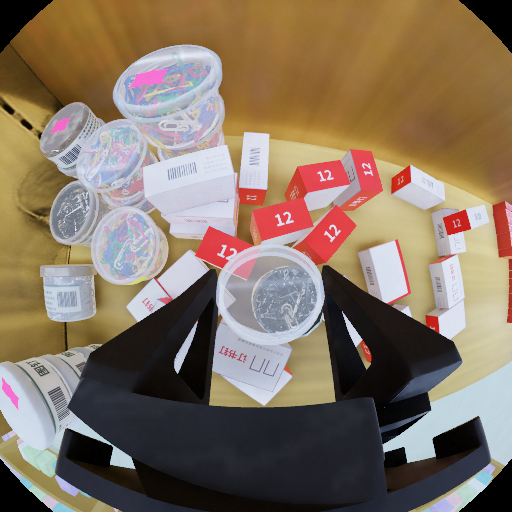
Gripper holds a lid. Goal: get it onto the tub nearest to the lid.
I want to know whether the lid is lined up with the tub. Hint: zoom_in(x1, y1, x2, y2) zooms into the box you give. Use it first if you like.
zoom_in(130, 220, 330, 420)
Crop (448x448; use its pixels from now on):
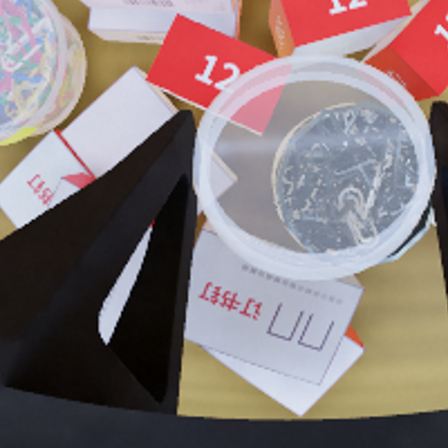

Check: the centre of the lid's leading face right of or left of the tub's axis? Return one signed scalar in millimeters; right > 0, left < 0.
-17.0

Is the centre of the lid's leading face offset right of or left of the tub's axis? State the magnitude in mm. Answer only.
17.0 mm left

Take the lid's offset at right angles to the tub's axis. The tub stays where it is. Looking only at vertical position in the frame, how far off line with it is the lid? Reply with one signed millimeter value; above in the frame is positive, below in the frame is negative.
+7.6 mm

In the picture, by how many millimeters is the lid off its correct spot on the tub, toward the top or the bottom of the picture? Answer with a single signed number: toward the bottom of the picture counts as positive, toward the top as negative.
-7.6 mm

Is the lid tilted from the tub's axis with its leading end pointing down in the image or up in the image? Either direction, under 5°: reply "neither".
down

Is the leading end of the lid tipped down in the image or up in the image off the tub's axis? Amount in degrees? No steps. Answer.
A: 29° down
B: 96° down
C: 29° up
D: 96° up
A

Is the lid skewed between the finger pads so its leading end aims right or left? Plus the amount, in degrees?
0°

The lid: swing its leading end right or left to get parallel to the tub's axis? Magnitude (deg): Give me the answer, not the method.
6° left

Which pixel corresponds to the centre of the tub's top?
(362, 186)

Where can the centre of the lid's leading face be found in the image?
(313, 165)

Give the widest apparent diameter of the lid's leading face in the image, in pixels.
232

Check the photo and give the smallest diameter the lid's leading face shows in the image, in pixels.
207

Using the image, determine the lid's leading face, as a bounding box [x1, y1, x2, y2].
[198, 72, 430, 279]

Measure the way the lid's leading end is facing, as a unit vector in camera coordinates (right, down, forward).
[0.06, 0.59, 0.81]

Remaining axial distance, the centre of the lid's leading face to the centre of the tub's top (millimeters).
Unclear when looking along the axis: probably 17 to 32 mm. A side view would settle it.

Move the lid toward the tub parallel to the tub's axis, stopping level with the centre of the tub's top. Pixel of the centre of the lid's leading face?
(303, 161)

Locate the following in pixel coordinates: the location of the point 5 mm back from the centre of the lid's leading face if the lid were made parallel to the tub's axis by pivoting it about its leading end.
(316, 166)

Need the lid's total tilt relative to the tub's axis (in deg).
30
